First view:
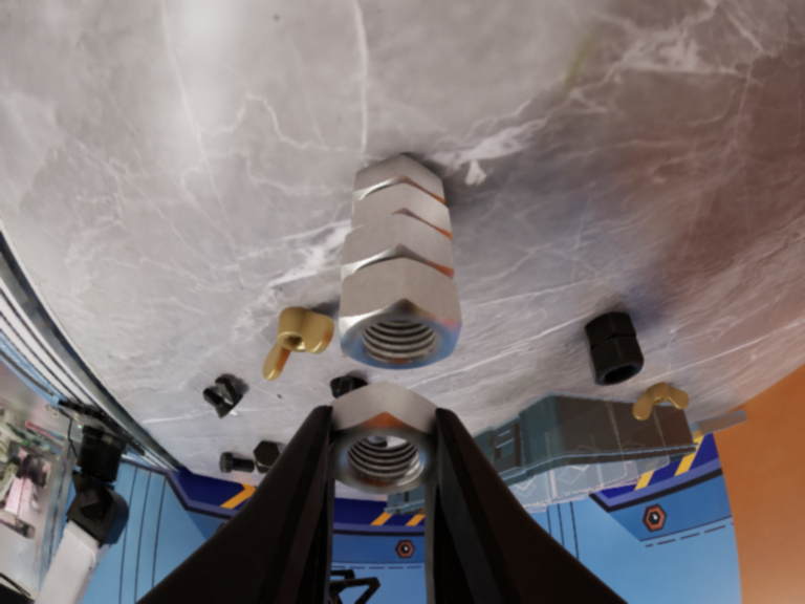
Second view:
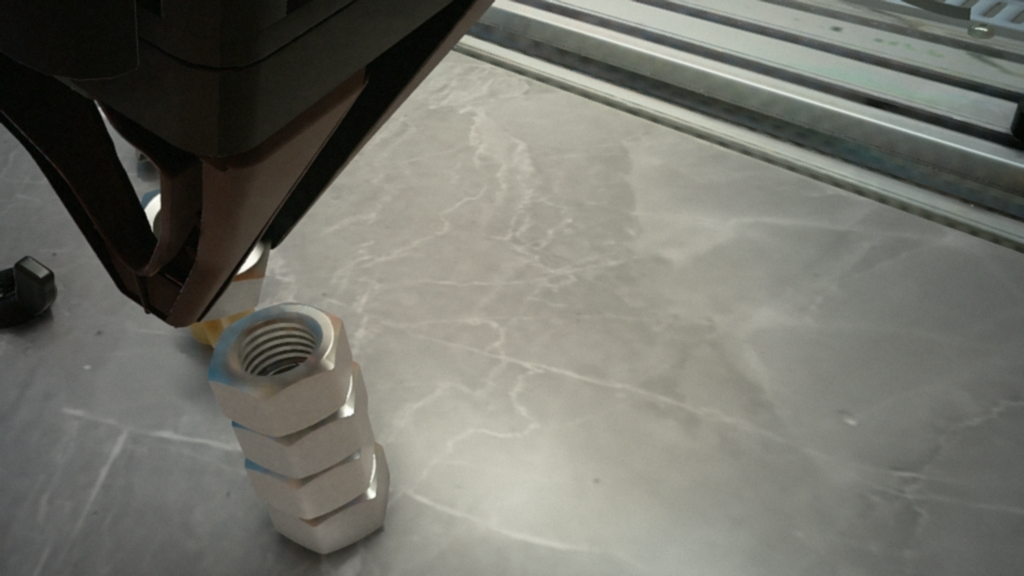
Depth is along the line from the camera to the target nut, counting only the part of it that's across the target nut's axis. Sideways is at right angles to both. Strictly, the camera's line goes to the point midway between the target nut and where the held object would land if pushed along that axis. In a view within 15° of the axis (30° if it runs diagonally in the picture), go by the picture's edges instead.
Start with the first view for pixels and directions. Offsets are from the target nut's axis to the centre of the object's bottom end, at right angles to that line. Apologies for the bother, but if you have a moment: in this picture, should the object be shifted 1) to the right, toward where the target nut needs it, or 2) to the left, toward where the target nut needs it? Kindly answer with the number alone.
1

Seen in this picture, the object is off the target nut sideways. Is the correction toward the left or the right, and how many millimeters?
Toward the right, 2.9 mm

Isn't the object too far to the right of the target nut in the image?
No

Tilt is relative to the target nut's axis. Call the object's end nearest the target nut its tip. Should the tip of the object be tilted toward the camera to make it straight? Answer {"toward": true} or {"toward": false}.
{"toward": true}

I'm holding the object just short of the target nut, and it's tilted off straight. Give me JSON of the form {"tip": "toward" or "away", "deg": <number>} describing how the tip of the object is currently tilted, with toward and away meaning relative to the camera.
{"tip": "away", "deg": 27}

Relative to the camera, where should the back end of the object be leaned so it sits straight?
Away from the camera

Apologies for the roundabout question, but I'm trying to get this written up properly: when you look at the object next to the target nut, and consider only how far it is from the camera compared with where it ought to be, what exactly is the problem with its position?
It's too far from the camera

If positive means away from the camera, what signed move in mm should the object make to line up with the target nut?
-16.8 mm
